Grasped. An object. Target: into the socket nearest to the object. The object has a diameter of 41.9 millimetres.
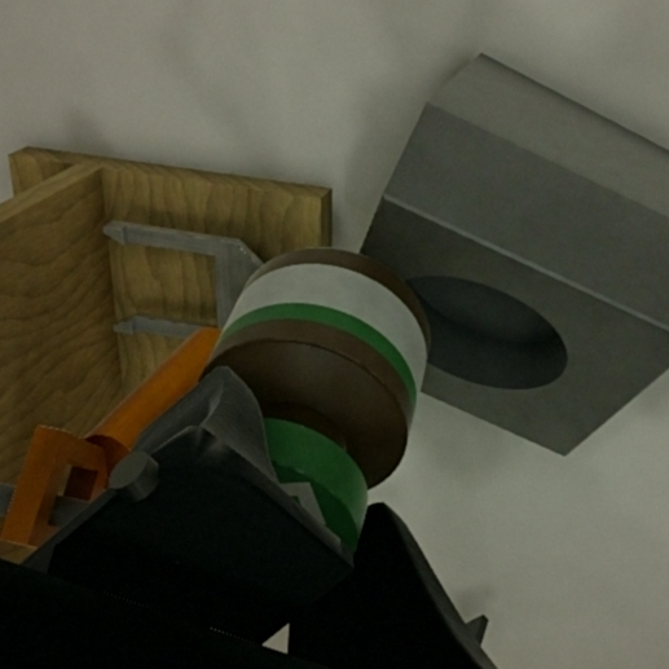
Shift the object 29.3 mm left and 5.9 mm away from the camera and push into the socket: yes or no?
No. That move goes the wrong way. Swing the object's tail end 5° left and 23° away from the camera, pivoting on its leading end. Shift the object 29.3 mm right and 5.9 mm away from the camera. Then push it straight in.
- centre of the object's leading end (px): (336, 324)
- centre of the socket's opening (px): (473, 336)
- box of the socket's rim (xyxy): [383, 276, 567, 389]
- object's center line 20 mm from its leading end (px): (314, 384)
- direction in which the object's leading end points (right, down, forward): [0.13, -0.61, 0.78]
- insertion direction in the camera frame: [0.32, -0.81, 0.49]
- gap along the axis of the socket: 14.1 mm
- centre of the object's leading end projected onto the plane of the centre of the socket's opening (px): (360, 273)
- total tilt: 23°
